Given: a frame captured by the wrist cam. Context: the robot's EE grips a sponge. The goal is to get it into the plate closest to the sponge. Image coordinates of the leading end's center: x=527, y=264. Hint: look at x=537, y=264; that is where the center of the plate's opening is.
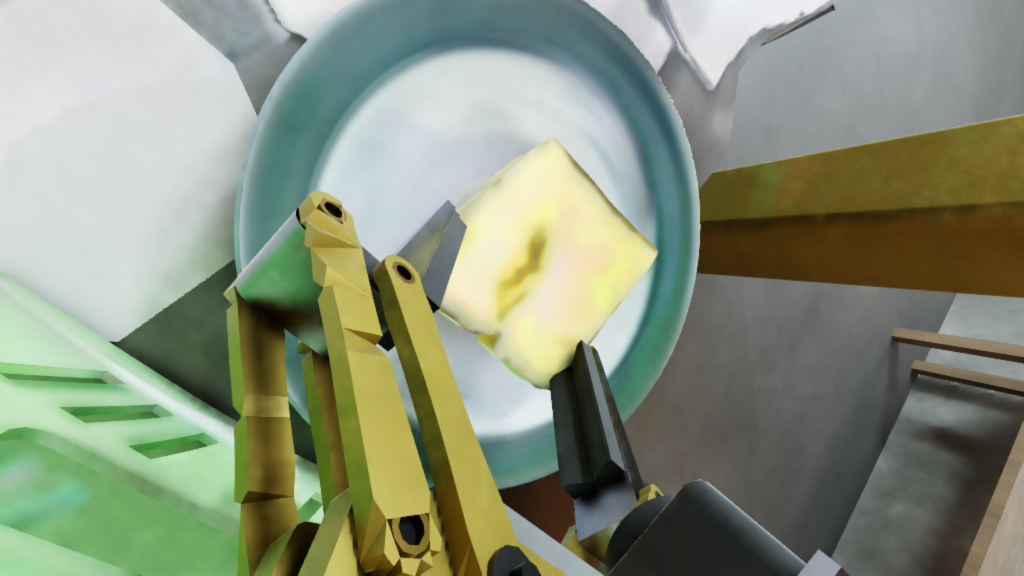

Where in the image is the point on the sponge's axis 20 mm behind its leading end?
x=546, y=266

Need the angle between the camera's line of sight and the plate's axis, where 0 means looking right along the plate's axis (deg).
28.3°

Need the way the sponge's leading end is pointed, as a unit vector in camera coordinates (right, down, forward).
[-0.38, -0.10, 0.92]

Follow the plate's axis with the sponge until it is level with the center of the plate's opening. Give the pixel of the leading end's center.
x=506, y=262

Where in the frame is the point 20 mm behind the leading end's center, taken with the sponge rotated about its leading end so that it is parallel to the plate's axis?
x=548, y=266

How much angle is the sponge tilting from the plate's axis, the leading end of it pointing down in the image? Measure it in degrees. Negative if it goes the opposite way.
-0.5

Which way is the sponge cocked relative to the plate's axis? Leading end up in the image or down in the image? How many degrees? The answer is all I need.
up, 0.5°

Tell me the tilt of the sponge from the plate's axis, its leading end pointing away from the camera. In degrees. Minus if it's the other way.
2.4

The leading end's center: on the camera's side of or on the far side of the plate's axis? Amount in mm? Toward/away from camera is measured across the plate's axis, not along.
camera's side, 18 mm

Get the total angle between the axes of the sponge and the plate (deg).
2.4°
